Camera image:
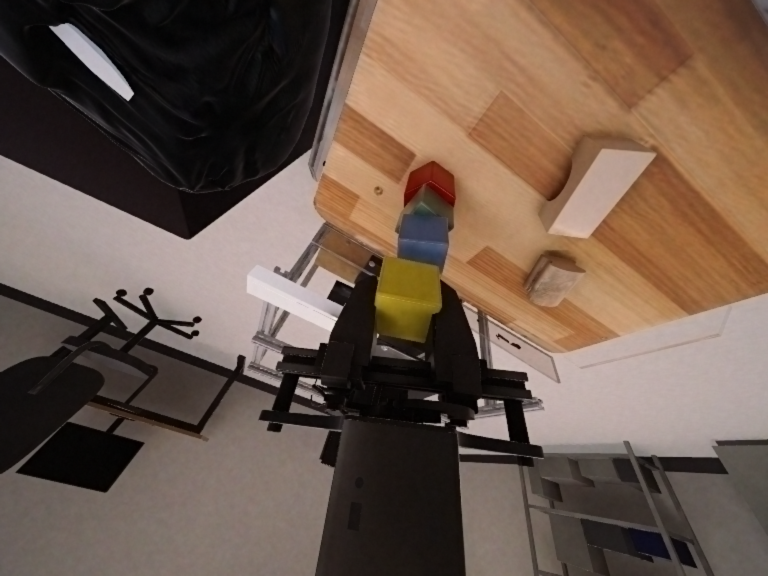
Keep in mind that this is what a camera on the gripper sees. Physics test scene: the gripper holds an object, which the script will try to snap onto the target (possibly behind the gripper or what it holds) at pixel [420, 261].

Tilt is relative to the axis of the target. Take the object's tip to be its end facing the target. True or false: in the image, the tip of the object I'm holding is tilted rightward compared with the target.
False
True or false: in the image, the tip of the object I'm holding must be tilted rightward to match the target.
True
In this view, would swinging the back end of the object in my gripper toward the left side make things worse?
No
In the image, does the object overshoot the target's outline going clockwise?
Yes.
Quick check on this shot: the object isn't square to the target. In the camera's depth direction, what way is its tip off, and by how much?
Away from the camera, 5°
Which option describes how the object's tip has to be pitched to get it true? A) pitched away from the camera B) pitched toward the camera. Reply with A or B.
B
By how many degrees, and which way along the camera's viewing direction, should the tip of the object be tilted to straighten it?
5° toward the camera
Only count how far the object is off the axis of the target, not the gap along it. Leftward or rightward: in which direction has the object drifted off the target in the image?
Leftward
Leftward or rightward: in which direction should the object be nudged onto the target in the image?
Rightward
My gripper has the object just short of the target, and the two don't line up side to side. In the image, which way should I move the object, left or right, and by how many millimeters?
Right, 6 mm
